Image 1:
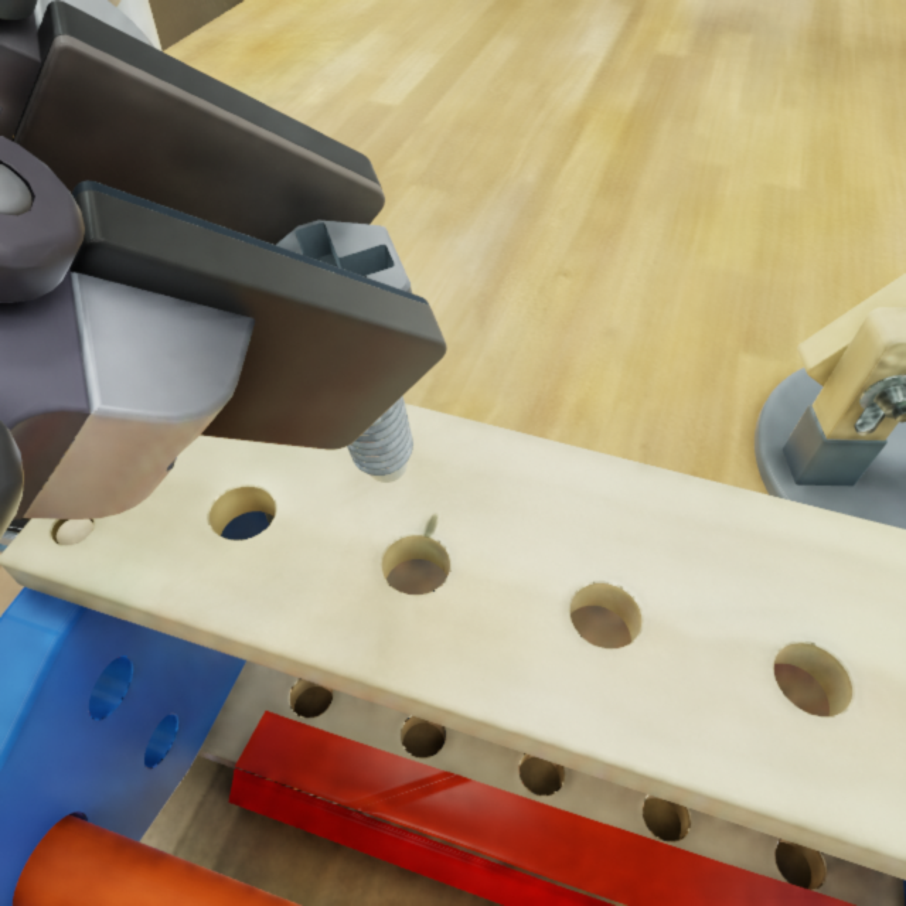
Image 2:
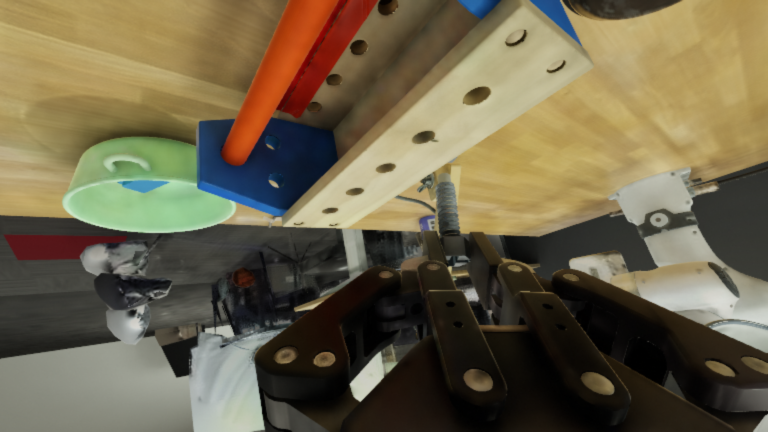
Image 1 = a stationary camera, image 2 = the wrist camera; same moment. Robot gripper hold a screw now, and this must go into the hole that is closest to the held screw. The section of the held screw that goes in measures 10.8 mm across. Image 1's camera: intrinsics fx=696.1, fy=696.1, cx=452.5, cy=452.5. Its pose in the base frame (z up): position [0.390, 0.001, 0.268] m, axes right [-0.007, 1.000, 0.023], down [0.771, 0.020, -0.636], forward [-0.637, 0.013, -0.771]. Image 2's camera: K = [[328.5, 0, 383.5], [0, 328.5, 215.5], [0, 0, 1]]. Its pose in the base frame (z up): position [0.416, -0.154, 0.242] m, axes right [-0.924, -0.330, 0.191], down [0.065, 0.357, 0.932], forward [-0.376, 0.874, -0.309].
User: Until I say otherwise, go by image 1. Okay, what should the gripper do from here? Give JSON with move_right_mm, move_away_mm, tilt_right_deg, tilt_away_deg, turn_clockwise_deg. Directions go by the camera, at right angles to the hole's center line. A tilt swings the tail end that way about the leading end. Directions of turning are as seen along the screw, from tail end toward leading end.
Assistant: {"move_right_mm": 4.4, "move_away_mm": -4.0, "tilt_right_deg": 6, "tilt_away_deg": 12, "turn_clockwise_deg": 0}

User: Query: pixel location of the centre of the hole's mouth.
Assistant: (416, 563)

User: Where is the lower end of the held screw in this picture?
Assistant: (387, 465)

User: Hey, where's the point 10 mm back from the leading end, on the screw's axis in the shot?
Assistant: (379, 440)

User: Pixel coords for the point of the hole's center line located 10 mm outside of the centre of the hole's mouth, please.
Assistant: (415, 537)

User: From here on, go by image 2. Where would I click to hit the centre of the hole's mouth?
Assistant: (423, 137)

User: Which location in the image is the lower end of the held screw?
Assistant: (443, 175)

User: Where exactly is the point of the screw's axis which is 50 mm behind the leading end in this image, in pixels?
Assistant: (452, 259)

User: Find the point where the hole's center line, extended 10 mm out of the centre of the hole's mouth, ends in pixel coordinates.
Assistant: (427, 152)

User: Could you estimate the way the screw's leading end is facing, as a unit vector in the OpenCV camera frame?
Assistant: [0.00, -0.89, 0.45]

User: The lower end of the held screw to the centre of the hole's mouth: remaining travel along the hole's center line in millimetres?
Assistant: 28 mm

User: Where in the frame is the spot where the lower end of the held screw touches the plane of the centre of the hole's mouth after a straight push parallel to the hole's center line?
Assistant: (432, 133)

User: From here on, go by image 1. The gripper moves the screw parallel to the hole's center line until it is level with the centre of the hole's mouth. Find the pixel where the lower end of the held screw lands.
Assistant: (394, 548)

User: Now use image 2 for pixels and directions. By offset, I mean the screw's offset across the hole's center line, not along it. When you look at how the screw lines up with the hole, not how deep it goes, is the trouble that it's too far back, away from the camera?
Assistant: No
